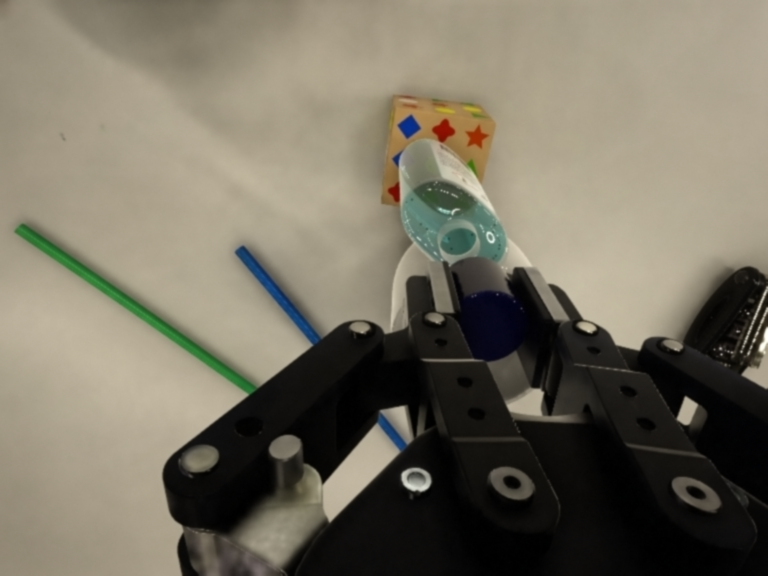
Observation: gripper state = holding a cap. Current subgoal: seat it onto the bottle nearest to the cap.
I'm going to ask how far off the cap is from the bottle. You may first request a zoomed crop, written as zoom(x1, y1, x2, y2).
zoom(390, 140, 600, 350)
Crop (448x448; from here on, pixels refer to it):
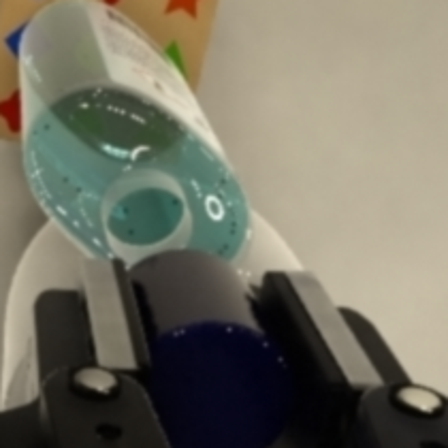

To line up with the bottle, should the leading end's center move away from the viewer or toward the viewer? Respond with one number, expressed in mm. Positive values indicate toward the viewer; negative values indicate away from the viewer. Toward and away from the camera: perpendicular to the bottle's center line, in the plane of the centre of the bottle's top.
+6.1
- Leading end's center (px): (177, 316)
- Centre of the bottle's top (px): (144, 208)
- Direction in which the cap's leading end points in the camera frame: [0.00, -0.45, 0.89]
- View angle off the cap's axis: 28°
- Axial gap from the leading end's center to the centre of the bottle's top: 32.3 mm
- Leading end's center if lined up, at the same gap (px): (167, 284)
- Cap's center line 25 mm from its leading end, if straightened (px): (203, 399)
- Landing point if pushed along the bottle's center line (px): (152, 237)
